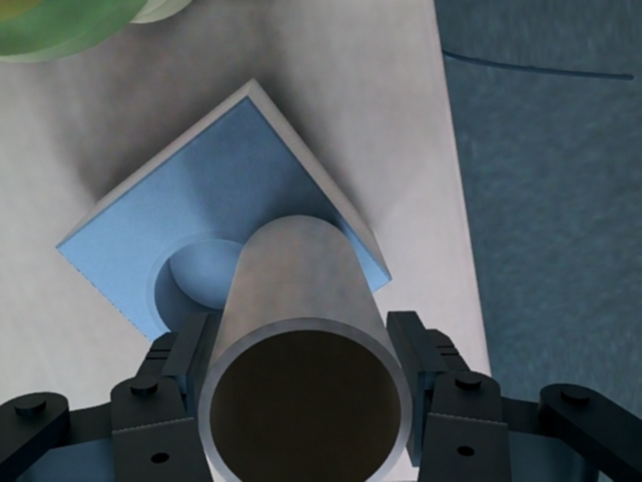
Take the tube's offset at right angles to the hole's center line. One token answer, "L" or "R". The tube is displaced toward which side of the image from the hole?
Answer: R
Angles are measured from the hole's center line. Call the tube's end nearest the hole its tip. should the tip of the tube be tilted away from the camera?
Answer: no
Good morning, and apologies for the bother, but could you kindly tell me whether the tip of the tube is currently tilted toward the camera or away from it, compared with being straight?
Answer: Away
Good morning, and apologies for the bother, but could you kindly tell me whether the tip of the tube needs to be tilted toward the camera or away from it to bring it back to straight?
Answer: Toward
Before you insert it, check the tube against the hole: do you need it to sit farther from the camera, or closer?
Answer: Farther
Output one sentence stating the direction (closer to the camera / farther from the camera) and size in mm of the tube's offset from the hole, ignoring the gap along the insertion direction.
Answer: The tube is 14 mm closer to the camera.
